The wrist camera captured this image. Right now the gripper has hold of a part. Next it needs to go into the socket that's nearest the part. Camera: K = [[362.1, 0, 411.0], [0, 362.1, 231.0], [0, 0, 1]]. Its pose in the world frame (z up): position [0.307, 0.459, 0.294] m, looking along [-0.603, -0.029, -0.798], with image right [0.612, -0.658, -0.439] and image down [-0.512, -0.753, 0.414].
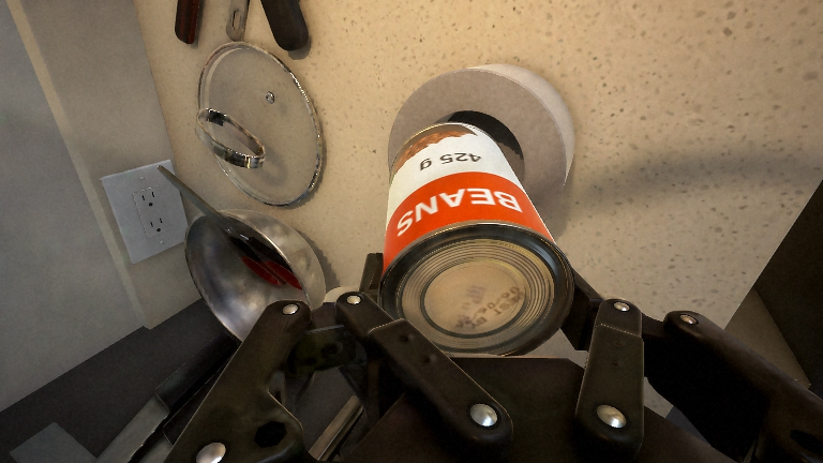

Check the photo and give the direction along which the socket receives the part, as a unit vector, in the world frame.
[0.00, 0.00, -1.00]

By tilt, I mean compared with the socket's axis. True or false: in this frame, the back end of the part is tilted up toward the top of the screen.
False

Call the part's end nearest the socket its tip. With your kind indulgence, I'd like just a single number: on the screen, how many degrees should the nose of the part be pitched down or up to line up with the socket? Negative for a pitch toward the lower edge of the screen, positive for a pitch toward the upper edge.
-6°

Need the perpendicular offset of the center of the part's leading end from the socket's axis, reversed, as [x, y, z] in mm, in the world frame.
[5.2, -2.5, 0.0]

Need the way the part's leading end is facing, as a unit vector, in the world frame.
[-0.23, 0.40, -0.89]

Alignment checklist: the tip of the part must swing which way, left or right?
right

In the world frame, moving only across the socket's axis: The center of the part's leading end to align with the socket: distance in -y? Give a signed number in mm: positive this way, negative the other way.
+2.5

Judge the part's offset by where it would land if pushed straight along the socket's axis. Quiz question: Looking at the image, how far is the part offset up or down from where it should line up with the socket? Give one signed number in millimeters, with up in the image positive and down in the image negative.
-2.1 mm

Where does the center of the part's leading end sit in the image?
(448, 180)

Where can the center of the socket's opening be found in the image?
(467, 168)

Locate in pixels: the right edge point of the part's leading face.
(507, 177)

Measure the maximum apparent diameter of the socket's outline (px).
112 px

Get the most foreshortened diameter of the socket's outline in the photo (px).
105 px

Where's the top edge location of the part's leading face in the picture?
(451, 121)

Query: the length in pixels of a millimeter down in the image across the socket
1.4

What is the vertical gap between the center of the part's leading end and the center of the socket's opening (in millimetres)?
21.9 mm

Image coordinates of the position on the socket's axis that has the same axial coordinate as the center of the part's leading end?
(456, 178)
